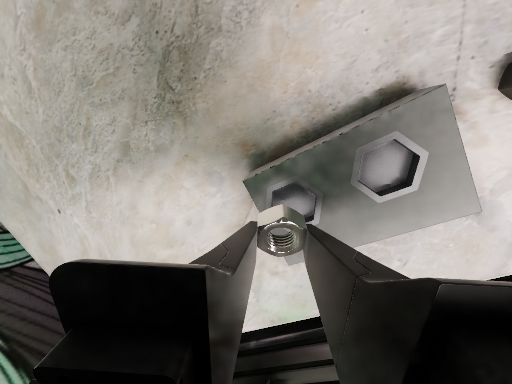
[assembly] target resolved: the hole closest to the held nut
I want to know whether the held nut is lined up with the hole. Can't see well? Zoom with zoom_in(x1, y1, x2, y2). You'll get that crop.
zoom_in(230, 150, 350, 270)
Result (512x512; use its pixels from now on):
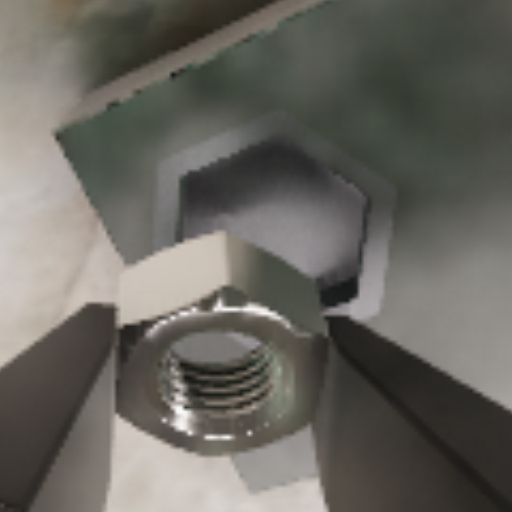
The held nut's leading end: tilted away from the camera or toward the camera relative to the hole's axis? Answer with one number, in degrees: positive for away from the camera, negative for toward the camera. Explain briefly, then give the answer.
Leading end at [213, 313]
10 mm back along its center line: [217, 369]
If it were straight, that would be at [203, 354]
The difference has a component of 13.2 px away from the camera
At about 7.45 px/mm, that's 13.2 / 7.45 = 1.8 mm
Its rear end leans asin(1.8 / 10) = 10° that way, so its leading end points toward the camera
Final answer: -10
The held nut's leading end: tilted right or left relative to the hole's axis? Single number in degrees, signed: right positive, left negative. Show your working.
Leading end at [213, 313]
10 mm back along its center line: [217, 369]
If it were straight, that would be at [203, 354]
The difference has a component of 16.2 px right
At about 8.75 px/mm, that's 16.2 / 8.75 = 1.9 mm
Its rear end leans asin(1.9 / 10) = 11° that way, so its leading end points left
Final answer: -11
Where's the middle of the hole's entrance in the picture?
[268, 238]
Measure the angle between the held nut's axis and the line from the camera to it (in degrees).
40°
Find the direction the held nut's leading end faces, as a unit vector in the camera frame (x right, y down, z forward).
[0.05, -0.52, 0.85]
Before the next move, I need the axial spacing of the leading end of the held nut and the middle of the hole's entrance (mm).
23.5 mm
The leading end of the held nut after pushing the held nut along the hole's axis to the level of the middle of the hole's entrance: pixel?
[230, 239]
